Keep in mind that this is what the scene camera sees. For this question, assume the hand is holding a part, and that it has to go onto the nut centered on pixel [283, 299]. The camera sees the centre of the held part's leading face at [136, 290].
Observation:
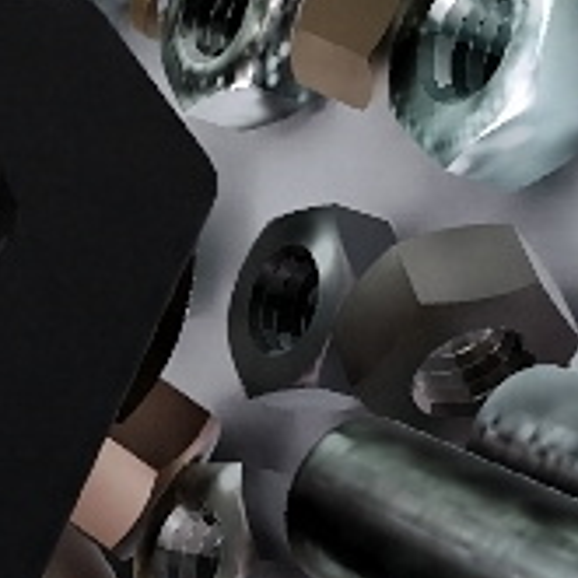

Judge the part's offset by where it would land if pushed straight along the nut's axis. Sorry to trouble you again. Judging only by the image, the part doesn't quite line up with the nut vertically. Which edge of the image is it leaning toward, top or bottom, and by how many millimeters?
Bottom, 2 mm

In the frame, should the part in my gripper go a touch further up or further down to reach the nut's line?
up

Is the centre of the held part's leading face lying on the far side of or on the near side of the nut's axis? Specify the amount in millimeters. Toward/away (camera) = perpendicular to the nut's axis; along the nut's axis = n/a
7 mm to the near side

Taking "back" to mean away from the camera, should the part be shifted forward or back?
back

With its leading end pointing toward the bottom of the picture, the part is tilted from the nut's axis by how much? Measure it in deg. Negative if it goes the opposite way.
-4

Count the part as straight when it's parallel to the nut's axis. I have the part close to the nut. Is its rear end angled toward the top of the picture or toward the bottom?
Bottom

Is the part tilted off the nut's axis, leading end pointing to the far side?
no

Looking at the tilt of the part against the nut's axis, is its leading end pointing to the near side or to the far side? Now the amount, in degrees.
6 degrees to the near side

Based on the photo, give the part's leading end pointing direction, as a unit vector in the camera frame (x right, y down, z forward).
[0.81, 0.22, 0.54]

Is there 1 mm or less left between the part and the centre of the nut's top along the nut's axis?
no

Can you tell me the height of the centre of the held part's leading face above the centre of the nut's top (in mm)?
16

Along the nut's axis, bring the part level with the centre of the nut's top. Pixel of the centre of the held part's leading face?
[338, 347]
